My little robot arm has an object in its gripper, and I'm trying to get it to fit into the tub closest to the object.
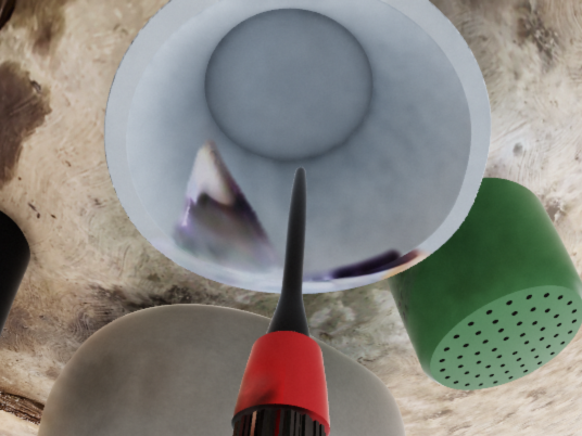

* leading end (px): (300, 169)
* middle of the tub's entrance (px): (302, 161)
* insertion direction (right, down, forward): [-0.02, -0.76, 0.64]
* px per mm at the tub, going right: 1.8
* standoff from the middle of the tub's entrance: 9.7 mm
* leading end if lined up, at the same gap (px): (303, 169)
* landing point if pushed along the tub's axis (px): (299, 161)
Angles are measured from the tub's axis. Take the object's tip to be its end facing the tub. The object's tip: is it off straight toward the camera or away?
Away, by 6°.
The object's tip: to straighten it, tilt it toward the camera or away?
Toward, by 6°.
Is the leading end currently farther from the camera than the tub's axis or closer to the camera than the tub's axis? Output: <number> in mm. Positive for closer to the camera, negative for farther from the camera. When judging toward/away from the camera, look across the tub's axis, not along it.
0.7
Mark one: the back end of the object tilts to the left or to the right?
left
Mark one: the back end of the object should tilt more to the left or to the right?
right
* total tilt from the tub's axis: 8°
